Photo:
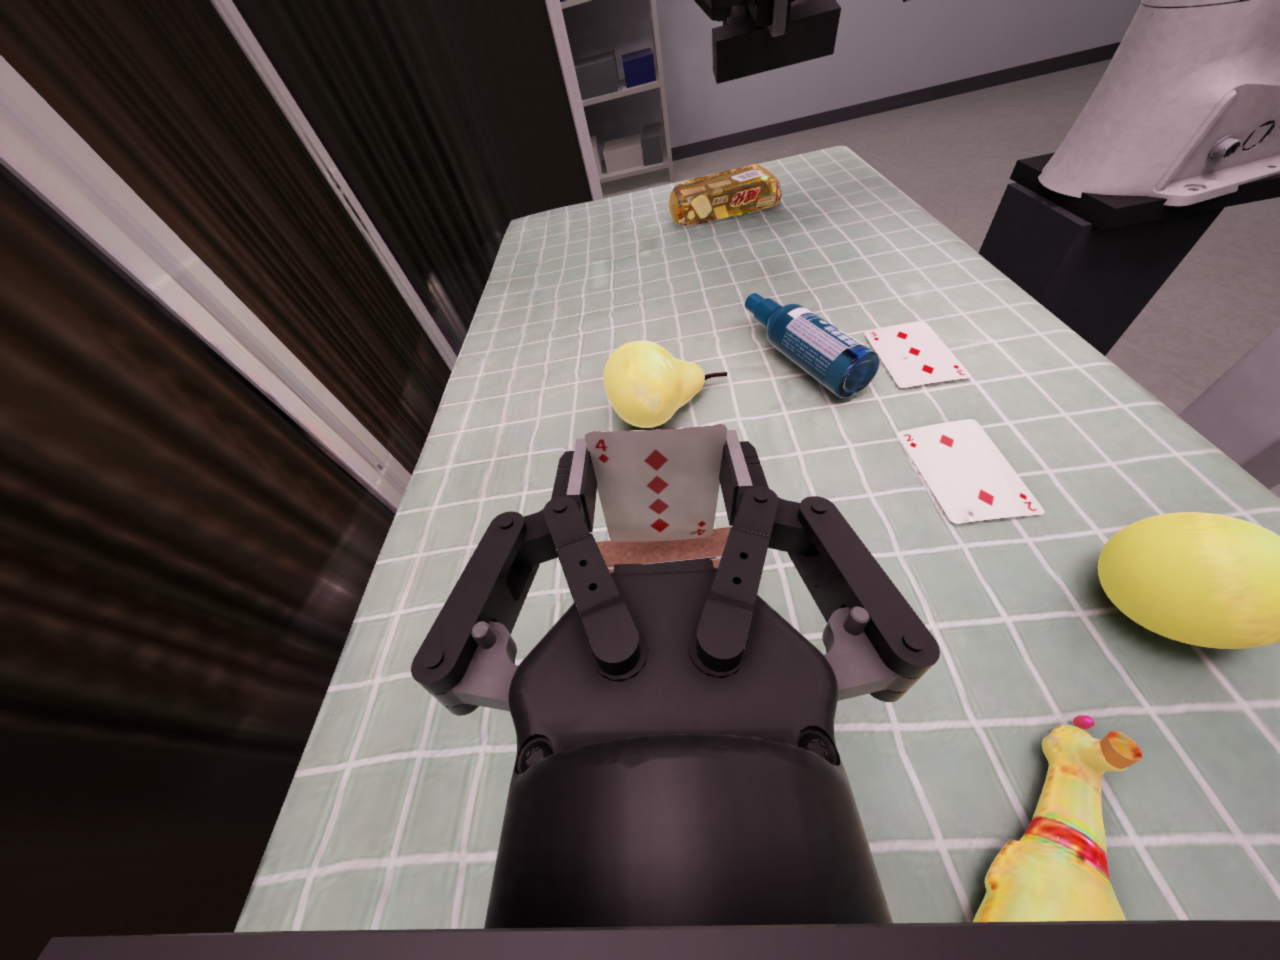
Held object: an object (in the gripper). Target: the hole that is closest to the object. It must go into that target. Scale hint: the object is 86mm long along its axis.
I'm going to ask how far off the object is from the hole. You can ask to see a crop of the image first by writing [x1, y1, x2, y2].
[530, 370, 750, 590]
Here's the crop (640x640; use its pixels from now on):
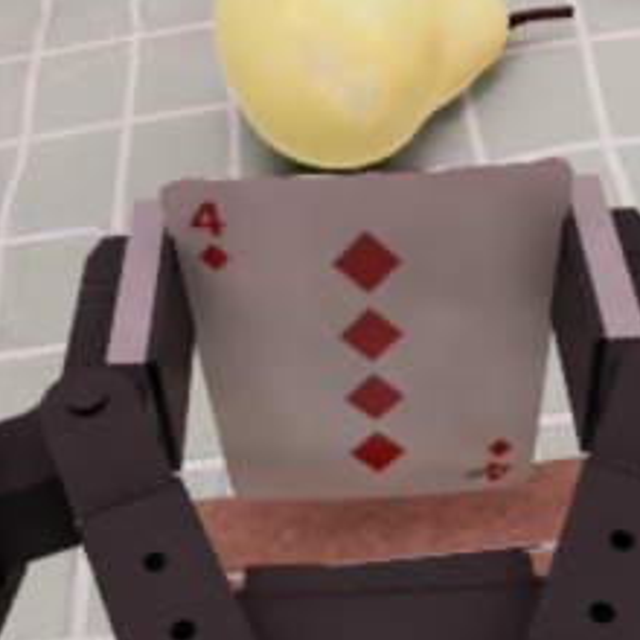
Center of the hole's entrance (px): [393, 566]
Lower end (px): [381, 493]
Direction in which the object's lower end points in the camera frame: [0.07, 0.61, 0.79]
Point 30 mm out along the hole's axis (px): [370, 489]
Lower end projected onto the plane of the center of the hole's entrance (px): [393, 533]

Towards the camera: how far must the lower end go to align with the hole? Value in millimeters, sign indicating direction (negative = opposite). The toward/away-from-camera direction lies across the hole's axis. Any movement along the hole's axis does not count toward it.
7.1

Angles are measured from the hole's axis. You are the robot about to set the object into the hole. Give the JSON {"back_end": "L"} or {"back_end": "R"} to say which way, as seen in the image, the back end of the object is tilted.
{"back_end": "R"}

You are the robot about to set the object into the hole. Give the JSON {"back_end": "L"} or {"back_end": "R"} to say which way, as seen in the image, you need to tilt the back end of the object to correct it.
{"back_end": "L"}

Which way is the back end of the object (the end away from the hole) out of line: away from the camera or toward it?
Toward it

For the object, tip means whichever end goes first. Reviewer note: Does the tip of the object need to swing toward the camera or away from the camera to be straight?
The tip needs to swing 2.1° toward the camera.
